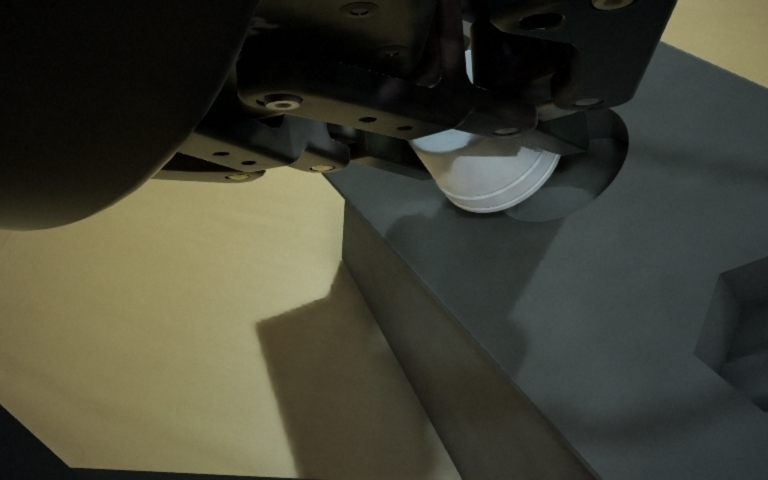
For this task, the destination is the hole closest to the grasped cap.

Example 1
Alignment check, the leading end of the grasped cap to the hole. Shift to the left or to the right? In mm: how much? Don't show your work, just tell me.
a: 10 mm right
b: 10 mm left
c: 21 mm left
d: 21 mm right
a
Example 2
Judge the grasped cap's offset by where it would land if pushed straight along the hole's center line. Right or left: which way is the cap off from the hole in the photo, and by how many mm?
Left, 10 mm
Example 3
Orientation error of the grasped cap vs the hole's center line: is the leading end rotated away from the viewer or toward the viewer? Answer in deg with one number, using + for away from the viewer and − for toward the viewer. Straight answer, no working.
7
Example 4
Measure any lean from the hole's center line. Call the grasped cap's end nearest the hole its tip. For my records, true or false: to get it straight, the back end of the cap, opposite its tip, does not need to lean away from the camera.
False
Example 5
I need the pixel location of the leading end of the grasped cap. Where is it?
(500, 155)
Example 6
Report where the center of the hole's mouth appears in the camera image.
(557, 161)
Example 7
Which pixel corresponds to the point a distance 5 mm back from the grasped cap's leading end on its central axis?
(491, 144)
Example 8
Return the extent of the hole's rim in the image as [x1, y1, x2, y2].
[492, 103, 628, 221]
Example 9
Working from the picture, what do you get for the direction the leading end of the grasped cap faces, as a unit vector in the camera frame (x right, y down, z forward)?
[0.52, 0.48, 0.71]
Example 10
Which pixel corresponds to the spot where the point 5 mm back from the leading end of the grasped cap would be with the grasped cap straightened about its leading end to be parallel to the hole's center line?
(490, 142)
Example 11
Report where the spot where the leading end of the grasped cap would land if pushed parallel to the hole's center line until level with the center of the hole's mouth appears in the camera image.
(519, 179)
